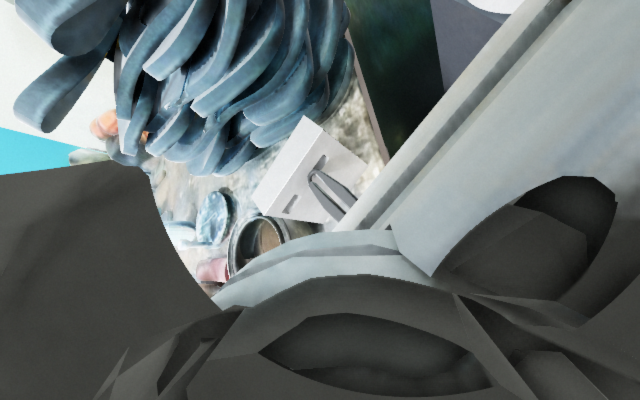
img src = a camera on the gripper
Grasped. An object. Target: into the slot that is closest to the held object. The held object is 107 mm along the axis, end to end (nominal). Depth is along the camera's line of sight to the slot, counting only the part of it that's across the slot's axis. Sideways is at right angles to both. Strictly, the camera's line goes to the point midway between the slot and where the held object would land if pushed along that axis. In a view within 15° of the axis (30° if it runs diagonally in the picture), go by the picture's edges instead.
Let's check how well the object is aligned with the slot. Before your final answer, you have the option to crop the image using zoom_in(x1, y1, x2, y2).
zoom_in(250, 140, 360, 250)
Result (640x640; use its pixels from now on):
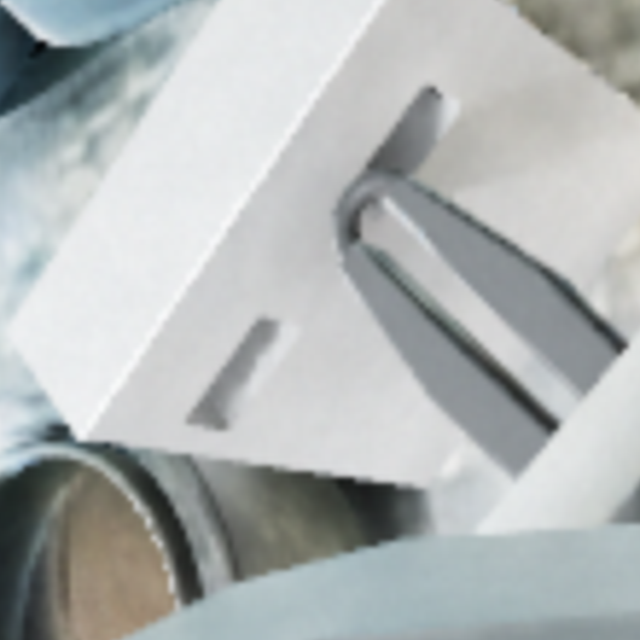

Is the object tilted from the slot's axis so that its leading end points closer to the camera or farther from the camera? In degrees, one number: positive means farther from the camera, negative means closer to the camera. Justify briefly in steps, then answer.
If it were straight, the object would be seen about 50° from end-on
It's seen about 49° from end-on
Its rear end leans 50 - 49 = 1° closer to the camera, so its leading end points farther from the camera
Final answer: +1

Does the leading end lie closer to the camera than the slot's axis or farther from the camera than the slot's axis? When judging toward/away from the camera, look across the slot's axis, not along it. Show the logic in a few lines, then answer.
Leading end at [346, 189], slot at [401, 155]
Gap along the axis ≈ 1.1 mm
Pushed straight in, it lands at [342, 185]
Its miss has a component of 22.9 px closer to the camera
Scale that way ≈ 4.51 px/mm
Offset = 22.9 / 4.51 = 5.1 mm
Final answer: closer

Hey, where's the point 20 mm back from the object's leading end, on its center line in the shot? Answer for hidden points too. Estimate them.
[429, 271]

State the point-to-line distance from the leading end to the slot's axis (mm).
10.2
